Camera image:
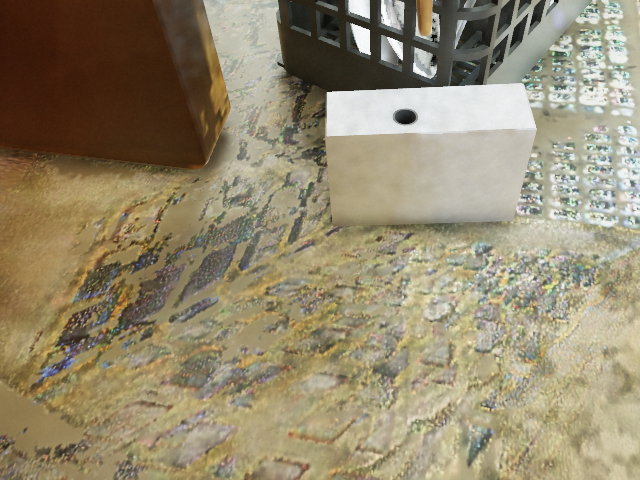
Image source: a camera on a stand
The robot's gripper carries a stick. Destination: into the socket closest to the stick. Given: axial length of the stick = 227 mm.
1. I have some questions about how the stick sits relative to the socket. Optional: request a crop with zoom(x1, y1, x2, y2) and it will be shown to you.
zoom(330, 10, 470, 150)
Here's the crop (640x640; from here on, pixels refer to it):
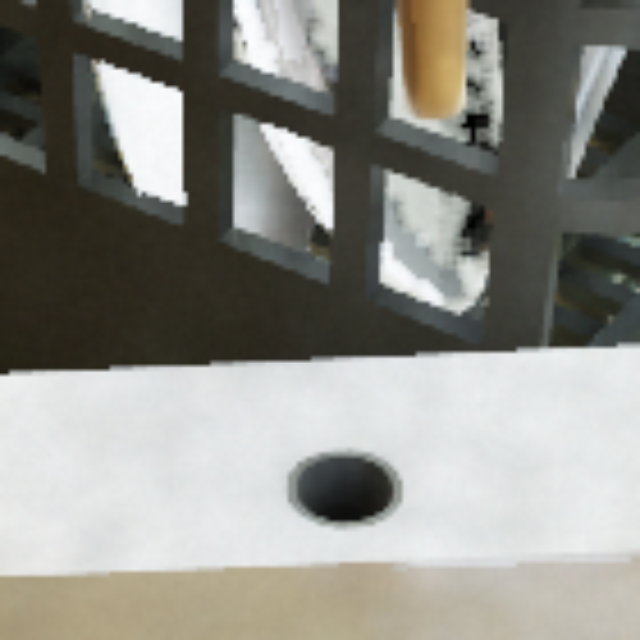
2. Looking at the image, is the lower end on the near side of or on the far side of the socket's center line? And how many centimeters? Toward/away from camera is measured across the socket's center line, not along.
near side, 0.2 cm
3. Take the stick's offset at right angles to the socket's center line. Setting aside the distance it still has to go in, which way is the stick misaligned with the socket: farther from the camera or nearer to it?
Nearer
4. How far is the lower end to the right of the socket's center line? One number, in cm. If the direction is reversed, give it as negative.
0.4
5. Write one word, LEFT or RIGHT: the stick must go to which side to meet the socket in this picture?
LEFT
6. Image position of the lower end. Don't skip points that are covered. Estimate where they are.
(434,103)
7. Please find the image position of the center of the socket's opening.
(344,488)
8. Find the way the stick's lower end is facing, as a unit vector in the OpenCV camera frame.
[0.15, 0.63, 0.76]
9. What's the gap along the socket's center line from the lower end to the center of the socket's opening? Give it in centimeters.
2.8 cm
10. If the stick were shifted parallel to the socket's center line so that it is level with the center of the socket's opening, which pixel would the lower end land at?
(407,508)
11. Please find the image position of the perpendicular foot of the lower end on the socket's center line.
(363,84)
